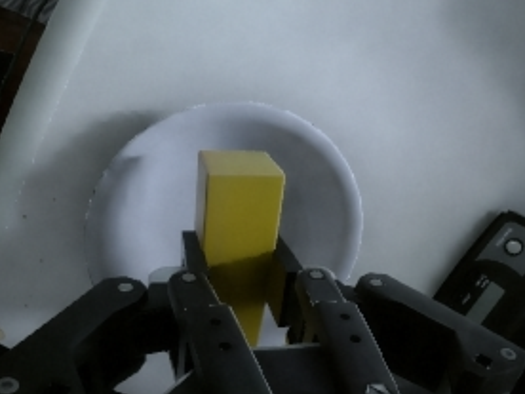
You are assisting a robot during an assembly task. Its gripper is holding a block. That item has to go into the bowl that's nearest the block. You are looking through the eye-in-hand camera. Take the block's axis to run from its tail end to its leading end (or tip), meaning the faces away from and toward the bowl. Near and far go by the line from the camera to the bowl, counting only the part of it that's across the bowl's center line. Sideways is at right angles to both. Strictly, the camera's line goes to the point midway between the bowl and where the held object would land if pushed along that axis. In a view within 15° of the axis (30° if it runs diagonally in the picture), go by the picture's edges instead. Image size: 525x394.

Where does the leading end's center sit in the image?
(224, 244)

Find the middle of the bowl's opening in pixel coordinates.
(230, 248)

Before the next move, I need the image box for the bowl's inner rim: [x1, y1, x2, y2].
[95, 112, 354, 353]

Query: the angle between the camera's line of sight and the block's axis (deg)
30.5°

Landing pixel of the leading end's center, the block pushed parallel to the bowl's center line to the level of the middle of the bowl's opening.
(217, 226)

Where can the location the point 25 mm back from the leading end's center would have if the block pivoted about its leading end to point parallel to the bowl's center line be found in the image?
(235, 275)

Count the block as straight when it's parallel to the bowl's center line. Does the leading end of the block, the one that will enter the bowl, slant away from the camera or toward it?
toward

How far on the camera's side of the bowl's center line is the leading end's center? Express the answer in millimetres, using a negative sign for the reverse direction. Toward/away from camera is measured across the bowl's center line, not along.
13

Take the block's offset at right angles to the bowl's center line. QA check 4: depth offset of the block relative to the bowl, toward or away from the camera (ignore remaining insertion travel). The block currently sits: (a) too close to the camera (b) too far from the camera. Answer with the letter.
a
